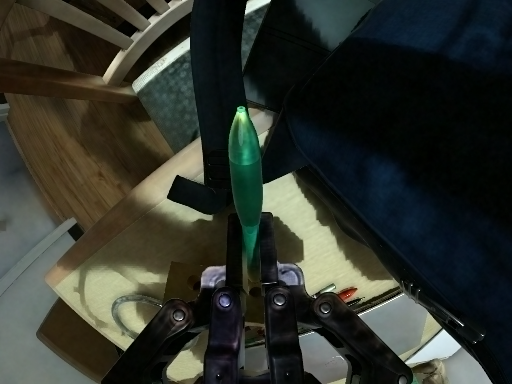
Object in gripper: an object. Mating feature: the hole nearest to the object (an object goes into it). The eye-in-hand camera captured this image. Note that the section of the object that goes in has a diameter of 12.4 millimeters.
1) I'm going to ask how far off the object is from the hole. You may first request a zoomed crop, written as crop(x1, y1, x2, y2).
crop(220, 220, 320, 320)
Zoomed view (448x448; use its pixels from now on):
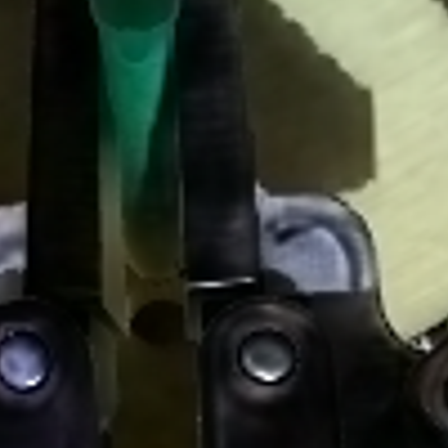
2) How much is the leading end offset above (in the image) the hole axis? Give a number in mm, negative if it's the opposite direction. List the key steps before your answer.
Leading end at (159, 267), hole at (163, 309)
Gap along the axis ≈ 3.9 mm
Pushed straight in, it lands at (159, 272)
Its miss has a component of 37.1 px toward the top of the picture
Scale that way ≈ 5.34 px/mm
Offset = 37.1 / 5.34 = 6.9 mm
Answer: 6.9
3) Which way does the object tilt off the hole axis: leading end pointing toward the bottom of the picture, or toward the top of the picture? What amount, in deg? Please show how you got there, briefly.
Leading end at (159, 267)
50 mm back along its center line: (148, 145)
If it were straight, that would be at (158, 172)
The difference has a component of 27.0 px toward the top of the picture
At about 6.98 px/mm, that's 27.0 / 6.98 = 3.9 mm
Its rear end leans asin(3.9 / 50) = 4° that way, so its leading end points toward the bottom of the picture
Answer: 4° down
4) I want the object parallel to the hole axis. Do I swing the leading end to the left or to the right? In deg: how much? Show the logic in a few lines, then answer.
Leading end at (159, 267)
50 mm back along its center line: (148, 145)
If it were straight, that would be at (158, 172)
The difference has a component of 10.4 px to the left
At about 7.54 px/mm, that's 10.4 / 7.54 = 1.4 mm
Its rear end leans asin(1.4 / 50) = 2° that way, so its leading end points to the right
Answer: 2° left
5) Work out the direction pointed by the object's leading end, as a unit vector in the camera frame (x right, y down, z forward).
[0.03, 0.65, 0.76]
